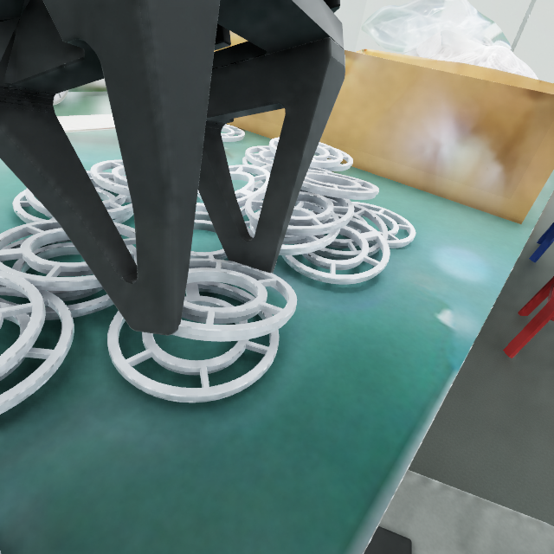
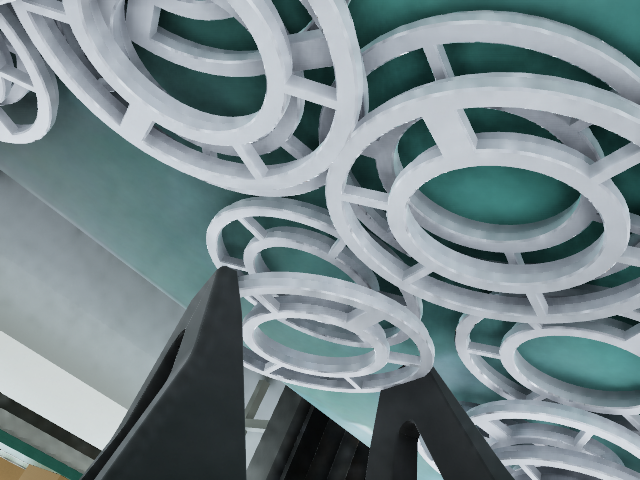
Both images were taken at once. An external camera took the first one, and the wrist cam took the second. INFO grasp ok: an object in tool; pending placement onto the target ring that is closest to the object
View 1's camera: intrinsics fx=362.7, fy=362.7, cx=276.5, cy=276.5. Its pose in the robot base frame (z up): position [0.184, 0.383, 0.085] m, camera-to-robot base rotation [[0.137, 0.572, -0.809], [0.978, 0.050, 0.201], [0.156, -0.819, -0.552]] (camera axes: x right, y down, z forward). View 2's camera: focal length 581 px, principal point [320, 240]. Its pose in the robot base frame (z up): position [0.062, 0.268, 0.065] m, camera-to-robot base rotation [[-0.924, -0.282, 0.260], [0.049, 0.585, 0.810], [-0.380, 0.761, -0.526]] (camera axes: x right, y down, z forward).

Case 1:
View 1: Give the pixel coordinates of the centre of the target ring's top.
[197, 327]
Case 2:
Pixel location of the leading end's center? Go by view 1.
[214, 299]
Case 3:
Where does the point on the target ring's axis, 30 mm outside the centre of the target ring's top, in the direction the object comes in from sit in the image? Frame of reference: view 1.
[201, 245]
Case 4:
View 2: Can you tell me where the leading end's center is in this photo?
[317, 330]
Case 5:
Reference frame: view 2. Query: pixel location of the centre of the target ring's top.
[308, 286]
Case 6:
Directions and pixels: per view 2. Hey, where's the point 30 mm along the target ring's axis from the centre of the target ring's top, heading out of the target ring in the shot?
[250, 405]
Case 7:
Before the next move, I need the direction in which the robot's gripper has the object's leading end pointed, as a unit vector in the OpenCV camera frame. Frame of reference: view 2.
[0.17, -0.82, 0.55]
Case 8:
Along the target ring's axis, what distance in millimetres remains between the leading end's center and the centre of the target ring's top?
7.5 mm
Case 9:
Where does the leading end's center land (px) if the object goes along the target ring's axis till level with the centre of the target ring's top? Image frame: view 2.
[329, 302]
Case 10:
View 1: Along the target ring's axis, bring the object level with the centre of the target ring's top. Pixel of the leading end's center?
[212, 317]
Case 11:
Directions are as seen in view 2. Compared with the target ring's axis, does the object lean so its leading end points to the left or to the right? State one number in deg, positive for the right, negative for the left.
-12.1
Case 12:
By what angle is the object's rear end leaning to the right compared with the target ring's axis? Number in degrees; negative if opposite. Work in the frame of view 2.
12.1
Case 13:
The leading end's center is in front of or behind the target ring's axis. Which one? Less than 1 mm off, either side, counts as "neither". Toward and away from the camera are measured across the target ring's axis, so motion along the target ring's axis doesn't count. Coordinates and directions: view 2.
Behind
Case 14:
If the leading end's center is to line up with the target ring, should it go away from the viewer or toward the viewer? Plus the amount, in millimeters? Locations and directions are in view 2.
Toward, 3.2 mm
